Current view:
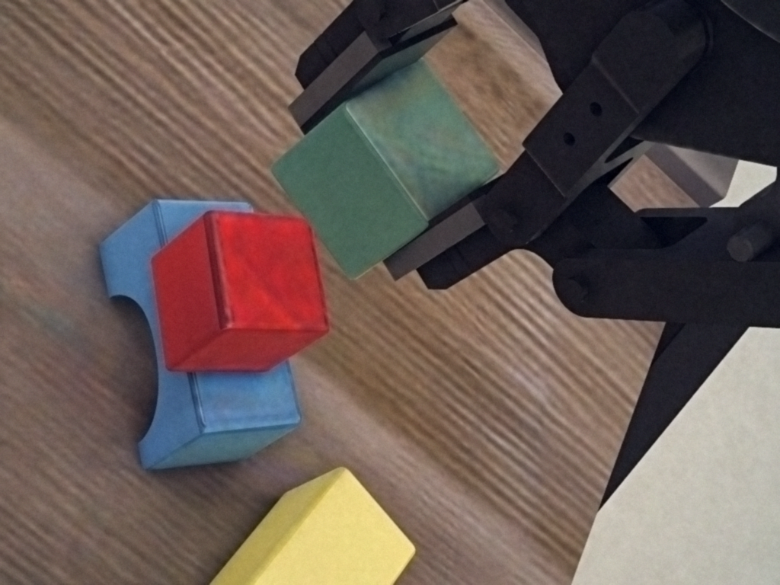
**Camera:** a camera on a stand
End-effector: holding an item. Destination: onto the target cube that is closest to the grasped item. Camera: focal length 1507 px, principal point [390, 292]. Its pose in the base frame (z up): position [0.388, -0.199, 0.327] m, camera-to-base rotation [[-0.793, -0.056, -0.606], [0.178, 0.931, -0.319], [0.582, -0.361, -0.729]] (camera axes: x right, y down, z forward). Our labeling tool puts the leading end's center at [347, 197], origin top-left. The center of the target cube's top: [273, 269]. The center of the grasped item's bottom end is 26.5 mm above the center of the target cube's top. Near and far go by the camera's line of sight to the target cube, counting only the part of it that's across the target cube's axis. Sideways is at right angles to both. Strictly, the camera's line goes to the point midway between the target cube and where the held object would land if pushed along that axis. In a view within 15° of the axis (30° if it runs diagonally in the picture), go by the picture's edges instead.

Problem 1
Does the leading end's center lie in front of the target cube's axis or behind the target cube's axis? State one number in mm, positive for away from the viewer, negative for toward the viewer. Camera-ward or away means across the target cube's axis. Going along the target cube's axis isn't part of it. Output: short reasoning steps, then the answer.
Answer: Leading end at [347, 197], target cube at [273, 269]
Gap along the axis ≈ 26.5 mm
Pushed straight on, it lands at [283, 244]
Its miss has a component of 23.1 px away from the viewer
Scale that way ≈ 3.3 px/mm
Offset = 23.1 / 3.3 = 7.0 mm
Answer: 7.0

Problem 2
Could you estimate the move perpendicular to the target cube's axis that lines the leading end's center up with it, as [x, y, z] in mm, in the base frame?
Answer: [4.0, 6.6, 0.0]

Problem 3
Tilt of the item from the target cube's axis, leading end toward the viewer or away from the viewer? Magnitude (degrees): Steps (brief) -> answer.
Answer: If it were straight, the item would be seen about 44° from end-on
It's seen about 44° from end-on
Its rear end leans 44 - 44 = 0°
Answer: 0 deg

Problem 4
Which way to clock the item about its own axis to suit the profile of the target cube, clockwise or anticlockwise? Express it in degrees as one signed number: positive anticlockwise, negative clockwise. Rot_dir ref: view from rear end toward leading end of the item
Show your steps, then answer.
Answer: Across its leading end, its midline runs from [306, 141] to [388, 254]
Matched to the target cube, that would run from [335, 135] to [360, 262]
So it's rolled about 33° anticlockwise
Answer: -33

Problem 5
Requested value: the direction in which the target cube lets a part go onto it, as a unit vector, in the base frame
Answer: [0.00, 0.00, -1.00]

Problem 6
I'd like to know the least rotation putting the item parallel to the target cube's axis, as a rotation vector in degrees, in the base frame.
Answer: [-1, 0, 0]

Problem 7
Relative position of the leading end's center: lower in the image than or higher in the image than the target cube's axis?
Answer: Higher

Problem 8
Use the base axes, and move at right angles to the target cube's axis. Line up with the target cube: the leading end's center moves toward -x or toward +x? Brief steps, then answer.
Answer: Move toward the bottom of the picture ≈ 3.4 mm, along [-0.54, 0.84, 0.00]
Move away from the viewer ≈ -7.0 mm, along [-0.84, -0.54, 0.00]
x: 3.4 × -0.54 + -7.0 × -0.84 = 4.0 mm
Answer: +x

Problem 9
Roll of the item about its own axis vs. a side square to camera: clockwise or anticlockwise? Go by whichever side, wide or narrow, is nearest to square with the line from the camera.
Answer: Clockwise

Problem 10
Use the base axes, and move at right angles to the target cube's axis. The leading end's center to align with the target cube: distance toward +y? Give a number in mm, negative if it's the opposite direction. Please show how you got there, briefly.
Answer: Move toward the bottom of the picture ≈ 3.4 mm, along [-0.54, 0.84, 0.00]
Move away from the viewer ≈ -7.0 mm, along [-0.84, -0.54, 0.00]
y: 3.4 × 0.84 + -7.0 × -0.54 = 6.6 mm
Answer: 6.6

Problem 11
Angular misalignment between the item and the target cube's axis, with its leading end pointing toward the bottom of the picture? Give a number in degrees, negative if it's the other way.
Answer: 1

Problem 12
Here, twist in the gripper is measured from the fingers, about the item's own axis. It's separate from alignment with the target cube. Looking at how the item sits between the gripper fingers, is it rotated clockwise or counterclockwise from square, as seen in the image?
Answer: Counterclockwise

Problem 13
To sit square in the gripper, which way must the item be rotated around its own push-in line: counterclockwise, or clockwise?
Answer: It must be rotated clockwise, by 6 degrees.

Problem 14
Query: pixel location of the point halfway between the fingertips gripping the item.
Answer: [385, 168]

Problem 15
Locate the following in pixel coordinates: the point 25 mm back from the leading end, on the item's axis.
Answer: [414, 146]

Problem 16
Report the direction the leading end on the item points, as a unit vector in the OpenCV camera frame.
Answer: [-0.58, 0.38, 0.72]
